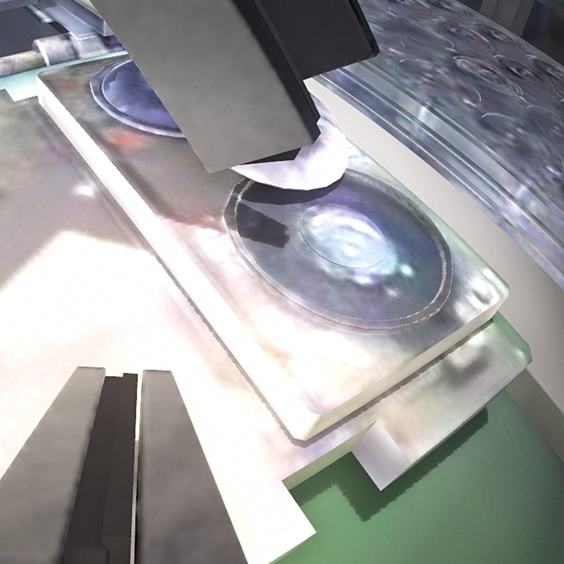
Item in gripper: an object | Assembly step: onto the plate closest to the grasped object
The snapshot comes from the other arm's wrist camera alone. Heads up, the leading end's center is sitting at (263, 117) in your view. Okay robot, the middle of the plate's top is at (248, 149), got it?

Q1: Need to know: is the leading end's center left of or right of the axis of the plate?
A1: right
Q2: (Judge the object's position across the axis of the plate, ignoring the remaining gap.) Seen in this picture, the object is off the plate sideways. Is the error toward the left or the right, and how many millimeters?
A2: Toward the right, 2.1 mm
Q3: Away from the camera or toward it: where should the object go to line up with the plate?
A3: Toward it
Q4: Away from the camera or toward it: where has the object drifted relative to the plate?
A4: Away from it
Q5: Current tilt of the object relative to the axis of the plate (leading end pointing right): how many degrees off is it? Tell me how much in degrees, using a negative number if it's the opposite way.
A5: -13
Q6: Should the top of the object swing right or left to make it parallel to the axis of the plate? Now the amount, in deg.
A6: left, 13°
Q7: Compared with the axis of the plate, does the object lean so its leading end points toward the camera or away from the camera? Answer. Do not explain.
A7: away
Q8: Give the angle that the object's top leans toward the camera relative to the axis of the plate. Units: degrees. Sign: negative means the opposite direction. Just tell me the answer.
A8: 7
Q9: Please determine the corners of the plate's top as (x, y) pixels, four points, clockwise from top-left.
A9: (33, 70), (212, 38), (516, 288), (317, 418)
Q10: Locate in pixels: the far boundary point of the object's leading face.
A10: (274, 72)
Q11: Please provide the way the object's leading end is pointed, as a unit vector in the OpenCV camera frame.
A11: [-0.23, 0.44, 0.87]
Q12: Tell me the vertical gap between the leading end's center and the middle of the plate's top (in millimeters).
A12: 7.7 mm
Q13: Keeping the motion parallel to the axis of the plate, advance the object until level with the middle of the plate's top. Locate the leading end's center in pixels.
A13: (258, 144)
